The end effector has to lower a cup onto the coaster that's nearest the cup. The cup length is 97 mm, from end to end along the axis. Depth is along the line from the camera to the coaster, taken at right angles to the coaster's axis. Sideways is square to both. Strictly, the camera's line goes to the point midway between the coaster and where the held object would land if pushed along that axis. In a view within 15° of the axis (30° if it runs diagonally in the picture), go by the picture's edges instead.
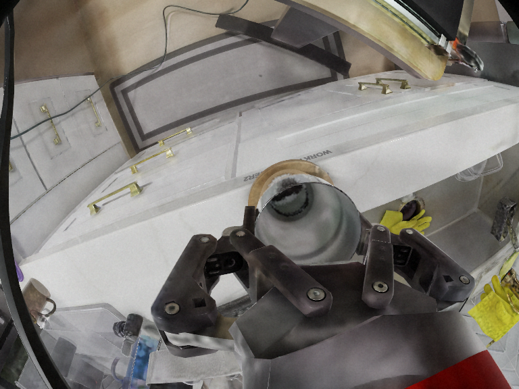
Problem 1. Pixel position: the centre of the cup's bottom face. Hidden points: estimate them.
(288, 195)
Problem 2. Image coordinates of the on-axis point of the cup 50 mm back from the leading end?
(296, 210)
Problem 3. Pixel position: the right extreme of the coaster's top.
(335, 188)
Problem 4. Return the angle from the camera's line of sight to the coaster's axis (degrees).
33 deg
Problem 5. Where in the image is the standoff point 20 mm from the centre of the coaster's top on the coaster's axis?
(297, 215)
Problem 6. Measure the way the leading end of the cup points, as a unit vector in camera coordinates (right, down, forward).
[-0.01, -0.23, 0.97]
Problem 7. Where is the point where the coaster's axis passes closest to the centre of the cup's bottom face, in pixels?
(295, 209)
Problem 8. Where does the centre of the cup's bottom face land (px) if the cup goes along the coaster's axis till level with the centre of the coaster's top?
(286, 192)
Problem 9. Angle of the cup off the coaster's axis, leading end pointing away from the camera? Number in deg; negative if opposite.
15
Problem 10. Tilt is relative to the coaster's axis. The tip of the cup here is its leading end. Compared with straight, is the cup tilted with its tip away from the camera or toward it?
It's tilted with its tip away from the camera.
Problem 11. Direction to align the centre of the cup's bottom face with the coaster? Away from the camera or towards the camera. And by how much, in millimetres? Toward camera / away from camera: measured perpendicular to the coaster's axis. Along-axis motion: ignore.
away, 18 mm
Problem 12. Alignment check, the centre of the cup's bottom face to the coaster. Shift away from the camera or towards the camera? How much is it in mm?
away, 18 mm
